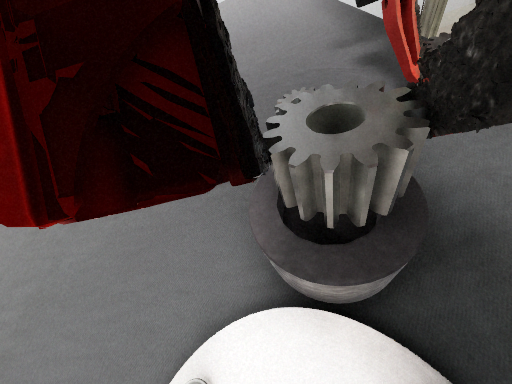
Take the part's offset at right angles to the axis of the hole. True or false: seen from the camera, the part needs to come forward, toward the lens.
False

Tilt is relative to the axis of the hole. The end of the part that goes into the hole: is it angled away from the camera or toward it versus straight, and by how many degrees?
Toward the camera, 3°

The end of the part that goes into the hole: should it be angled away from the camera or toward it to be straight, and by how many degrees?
Away from the camera, 3°

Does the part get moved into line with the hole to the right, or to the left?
left

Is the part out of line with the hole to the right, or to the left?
right

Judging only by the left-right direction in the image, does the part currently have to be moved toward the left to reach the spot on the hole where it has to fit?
Yes
